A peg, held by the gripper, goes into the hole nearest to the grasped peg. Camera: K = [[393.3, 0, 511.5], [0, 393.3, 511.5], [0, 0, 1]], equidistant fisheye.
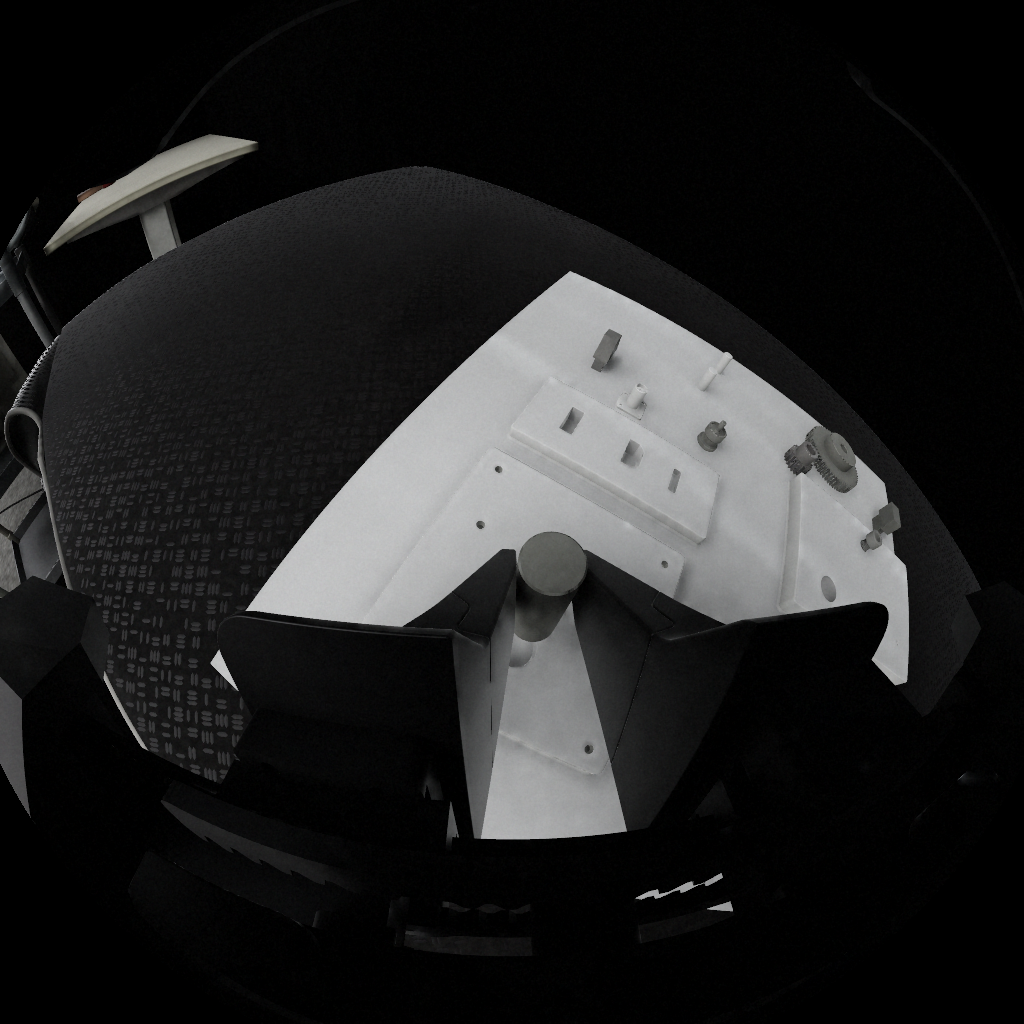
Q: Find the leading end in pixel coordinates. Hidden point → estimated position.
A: [532, 619]

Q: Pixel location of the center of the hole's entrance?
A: [515, 645]

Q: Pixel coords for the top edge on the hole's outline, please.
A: [515, 623]

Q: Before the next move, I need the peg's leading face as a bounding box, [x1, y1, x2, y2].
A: [509, 597, 556, 642]

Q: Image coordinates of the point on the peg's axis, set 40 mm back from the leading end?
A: [548, 577]

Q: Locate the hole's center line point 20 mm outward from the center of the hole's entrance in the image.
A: [526, 636]

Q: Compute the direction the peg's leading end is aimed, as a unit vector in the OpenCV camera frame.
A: [-0.05, 0.51, 0.86]

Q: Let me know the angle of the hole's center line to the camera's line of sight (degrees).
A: 14 degrees

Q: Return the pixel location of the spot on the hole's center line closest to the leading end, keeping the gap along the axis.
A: [526, 636]

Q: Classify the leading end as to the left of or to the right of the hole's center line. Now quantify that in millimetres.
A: right, 2 mm

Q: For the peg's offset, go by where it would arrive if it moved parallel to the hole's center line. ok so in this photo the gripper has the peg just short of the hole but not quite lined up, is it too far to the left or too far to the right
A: too far to the right

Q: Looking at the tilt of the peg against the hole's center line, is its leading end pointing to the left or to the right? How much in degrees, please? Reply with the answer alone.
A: right, 7 degrees

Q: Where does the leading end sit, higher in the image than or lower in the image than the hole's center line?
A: higher

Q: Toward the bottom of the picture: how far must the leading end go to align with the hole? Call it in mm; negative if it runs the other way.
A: +6

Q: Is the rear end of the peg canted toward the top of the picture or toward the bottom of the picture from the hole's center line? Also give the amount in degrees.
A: up, 3 degrees

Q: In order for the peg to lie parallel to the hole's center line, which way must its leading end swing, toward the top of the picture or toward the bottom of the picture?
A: up
